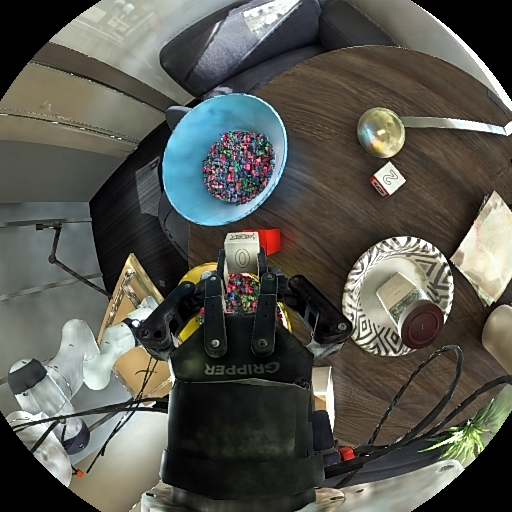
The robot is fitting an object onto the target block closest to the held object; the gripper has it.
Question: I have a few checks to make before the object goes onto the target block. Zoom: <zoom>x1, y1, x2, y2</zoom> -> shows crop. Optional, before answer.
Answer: <zoom>190, 190, 290, 290</zoom>
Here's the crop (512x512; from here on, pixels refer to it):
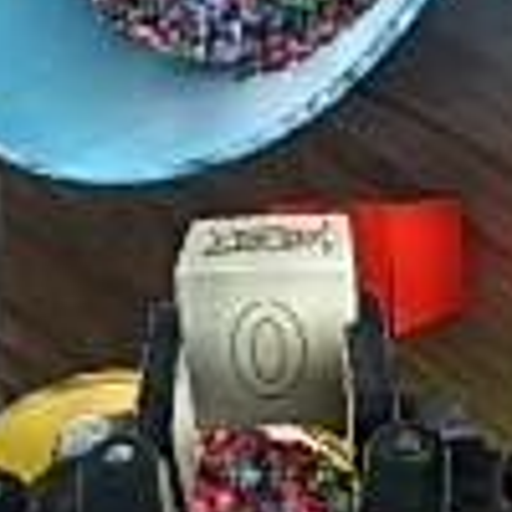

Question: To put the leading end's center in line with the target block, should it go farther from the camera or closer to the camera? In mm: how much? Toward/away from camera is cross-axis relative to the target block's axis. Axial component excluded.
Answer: Closer, 2 mm

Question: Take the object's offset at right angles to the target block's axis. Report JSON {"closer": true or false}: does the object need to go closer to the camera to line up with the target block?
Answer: {"closer": true}

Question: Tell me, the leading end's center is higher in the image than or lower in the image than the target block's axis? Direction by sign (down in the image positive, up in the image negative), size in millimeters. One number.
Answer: 1

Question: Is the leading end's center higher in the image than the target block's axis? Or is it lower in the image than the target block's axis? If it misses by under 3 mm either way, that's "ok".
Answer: ok

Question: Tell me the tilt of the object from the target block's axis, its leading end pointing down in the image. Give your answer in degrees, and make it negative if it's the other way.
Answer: -20

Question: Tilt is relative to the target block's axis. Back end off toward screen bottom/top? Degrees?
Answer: Toward screen bottom, 20°

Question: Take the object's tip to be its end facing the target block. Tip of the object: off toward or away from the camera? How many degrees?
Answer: Away, 19°

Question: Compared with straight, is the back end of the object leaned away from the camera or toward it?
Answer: Toward the camera
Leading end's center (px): [273, 289]
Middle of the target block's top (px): [328, 270]
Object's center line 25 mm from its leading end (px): [269, 339]
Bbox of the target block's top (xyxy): [265, 201, 393, 337]
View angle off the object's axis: 21°
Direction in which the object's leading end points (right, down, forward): [-0.03, -0.39, 0.92]

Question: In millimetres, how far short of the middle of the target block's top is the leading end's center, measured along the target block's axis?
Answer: Can't tell exactly from this far: probably 16 to 40 mm. A closer look would settle it.
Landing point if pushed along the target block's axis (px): [321, 278]
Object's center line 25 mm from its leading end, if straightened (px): [212, 302]
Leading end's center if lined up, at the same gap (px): [280, 279]
